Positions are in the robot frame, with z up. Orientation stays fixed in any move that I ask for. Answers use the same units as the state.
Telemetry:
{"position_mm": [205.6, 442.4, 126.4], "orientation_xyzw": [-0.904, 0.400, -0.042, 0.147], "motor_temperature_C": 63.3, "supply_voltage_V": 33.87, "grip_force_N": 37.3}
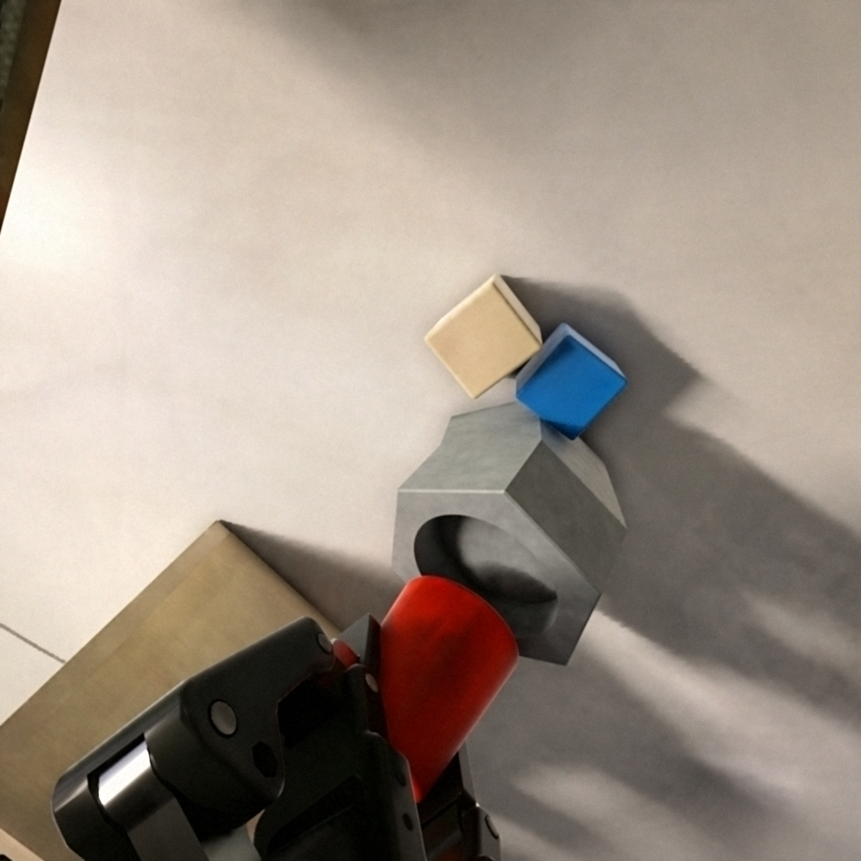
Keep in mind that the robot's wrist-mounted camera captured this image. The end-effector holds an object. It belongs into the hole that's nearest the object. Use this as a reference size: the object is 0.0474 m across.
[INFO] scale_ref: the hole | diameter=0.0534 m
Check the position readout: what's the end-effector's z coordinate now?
126.4
